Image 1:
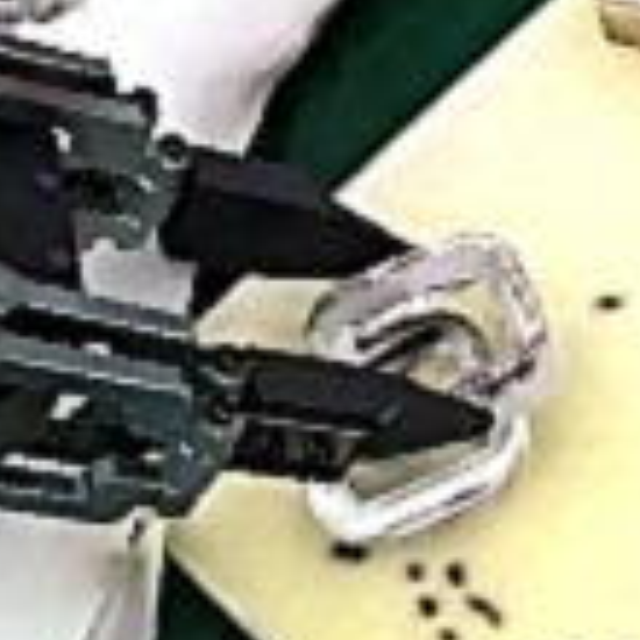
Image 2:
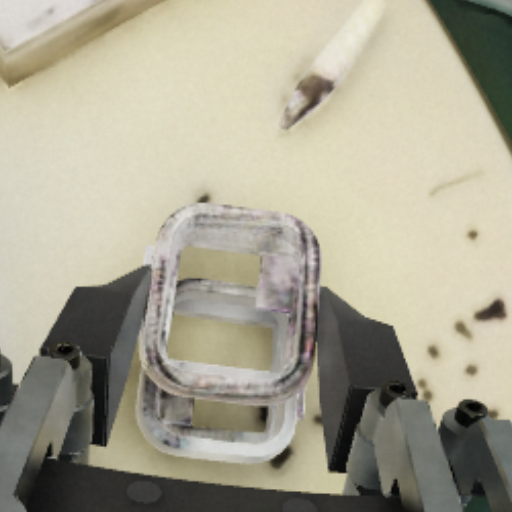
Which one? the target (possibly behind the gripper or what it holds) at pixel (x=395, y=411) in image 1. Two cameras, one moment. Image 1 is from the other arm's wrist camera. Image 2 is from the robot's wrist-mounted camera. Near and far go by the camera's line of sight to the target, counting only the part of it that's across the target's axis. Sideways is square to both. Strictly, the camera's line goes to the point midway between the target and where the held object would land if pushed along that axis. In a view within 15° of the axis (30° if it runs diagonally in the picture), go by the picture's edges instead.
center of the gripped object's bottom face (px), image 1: x=437, y=360
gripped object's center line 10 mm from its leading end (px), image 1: x=423, y=334
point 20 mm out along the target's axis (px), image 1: x=369, y=368
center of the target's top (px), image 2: x=224, y=365
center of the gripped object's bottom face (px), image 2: x=231, y=308
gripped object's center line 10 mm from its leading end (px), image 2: x=233, y=296
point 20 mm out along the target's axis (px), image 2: x=238, y=348
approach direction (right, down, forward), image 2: [-0.21, 0.48, 0.85]
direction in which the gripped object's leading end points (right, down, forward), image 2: [-0.09, 0.49, 0.87]
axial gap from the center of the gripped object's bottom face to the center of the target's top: 10.0 mm
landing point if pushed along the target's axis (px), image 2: x=224, y=318
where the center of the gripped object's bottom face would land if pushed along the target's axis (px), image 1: x=448, y=382

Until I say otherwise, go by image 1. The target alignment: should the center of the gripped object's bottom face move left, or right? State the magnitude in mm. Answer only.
13.0 mm left

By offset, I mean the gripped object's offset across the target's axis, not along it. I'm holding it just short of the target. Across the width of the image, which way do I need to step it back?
To the left.

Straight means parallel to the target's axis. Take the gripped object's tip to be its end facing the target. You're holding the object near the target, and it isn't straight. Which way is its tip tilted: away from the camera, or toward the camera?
toward

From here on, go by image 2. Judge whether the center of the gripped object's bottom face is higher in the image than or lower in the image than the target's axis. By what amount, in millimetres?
13.0 mm higher
